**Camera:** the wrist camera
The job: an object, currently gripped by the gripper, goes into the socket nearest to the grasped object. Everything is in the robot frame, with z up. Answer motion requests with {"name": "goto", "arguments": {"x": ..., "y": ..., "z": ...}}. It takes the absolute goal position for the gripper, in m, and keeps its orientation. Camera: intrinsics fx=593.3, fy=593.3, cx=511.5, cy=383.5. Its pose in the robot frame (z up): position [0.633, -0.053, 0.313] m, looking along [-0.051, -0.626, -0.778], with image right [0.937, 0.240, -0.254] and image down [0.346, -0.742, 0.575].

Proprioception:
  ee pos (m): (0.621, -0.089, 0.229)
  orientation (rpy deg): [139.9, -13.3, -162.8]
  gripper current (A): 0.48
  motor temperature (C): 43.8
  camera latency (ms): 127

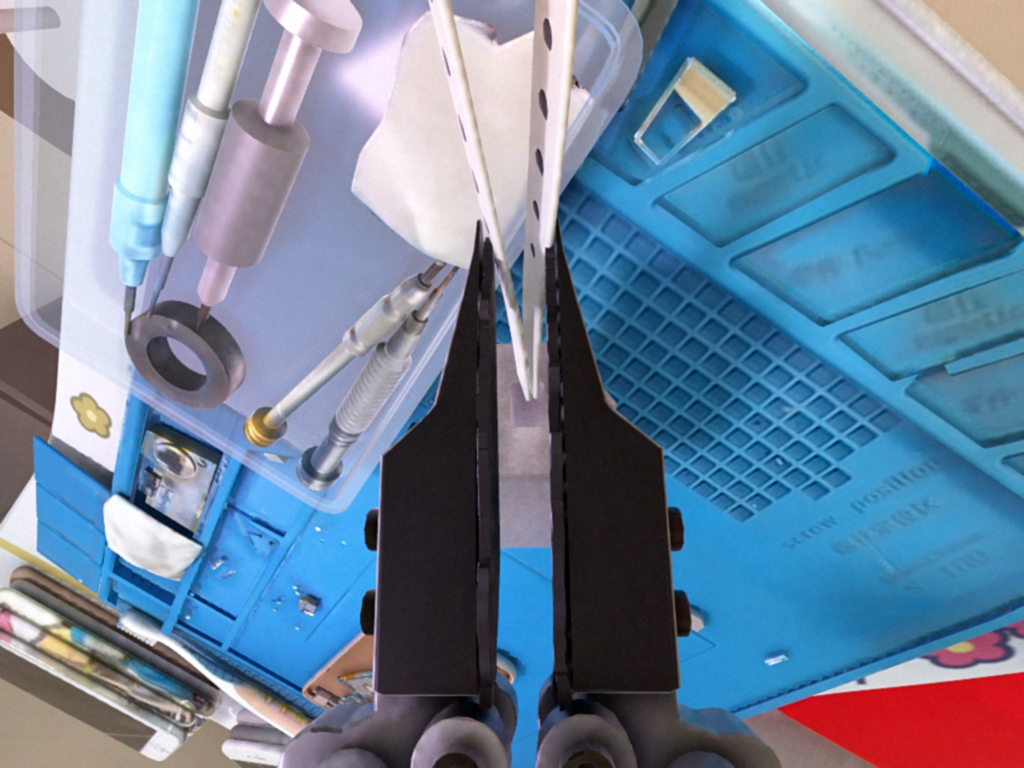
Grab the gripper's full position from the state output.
(0.621, -0.089, 0.229)
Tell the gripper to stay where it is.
{"name": "goto", "arguments": {"x": 0.621, "y": -0.089, "z": 0.229}}
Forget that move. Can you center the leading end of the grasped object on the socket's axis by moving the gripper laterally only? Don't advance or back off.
{"name": "goto", "arguments": {"x": 0.622, "y": -0.090, "z": 0.232}}
